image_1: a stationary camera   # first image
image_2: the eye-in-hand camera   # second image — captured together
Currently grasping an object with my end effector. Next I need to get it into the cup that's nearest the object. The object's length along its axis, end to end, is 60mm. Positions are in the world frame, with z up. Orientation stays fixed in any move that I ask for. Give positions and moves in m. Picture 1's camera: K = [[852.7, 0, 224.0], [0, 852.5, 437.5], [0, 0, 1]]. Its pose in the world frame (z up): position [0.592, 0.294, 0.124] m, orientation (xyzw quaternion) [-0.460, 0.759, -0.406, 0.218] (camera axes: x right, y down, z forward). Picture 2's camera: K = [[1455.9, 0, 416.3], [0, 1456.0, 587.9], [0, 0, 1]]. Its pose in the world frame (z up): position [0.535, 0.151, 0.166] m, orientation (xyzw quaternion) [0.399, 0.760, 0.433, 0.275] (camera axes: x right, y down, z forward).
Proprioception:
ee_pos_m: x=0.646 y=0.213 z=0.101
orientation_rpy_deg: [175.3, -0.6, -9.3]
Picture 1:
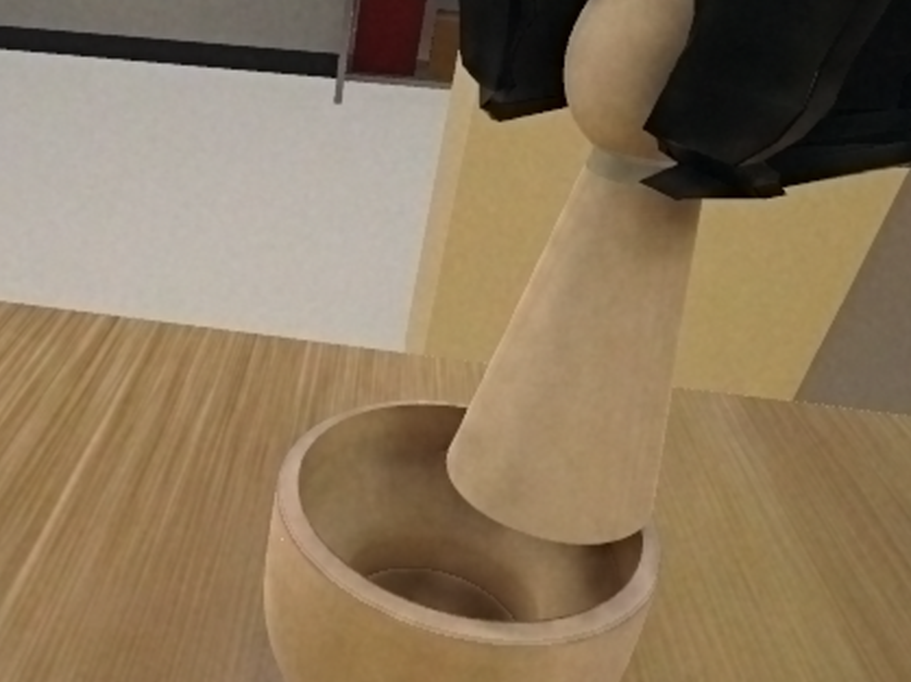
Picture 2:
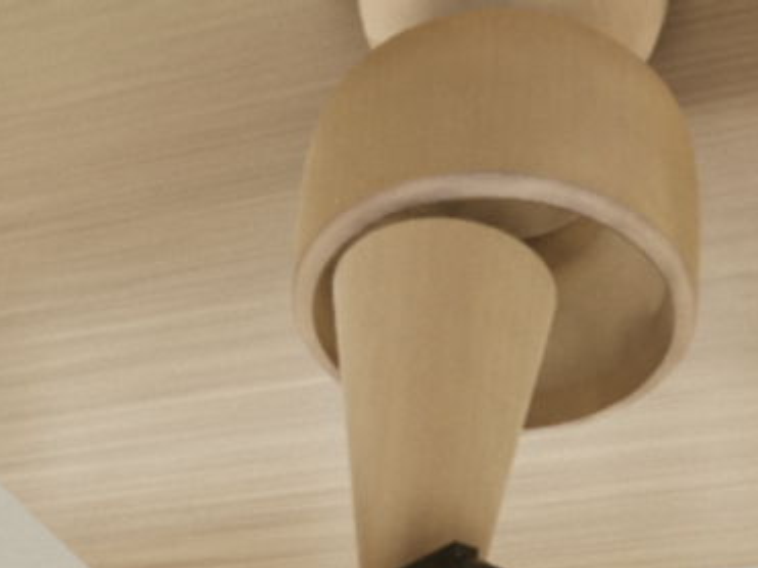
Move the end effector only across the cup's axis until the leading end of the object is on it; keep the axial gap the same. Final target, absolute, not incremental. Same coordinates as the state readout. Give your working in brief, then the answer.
Now at x=0.646 y=0.213 z=0.101
Move by x=0.004 y=0.009 z=0.000
x: 0.646 + 0.004 = 0.650
y: 0.213 + 0.009 = 0.222
z: 0.101 + 0.000 = 0.101
Answer: x=0.650 y=0.222 z=0.101

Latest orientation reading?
[175.3, -0.6, -9.3]

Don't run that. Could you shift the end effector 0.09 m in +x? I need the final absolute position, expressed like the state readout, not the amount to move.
x=0.736 y=0.213 z=0.101
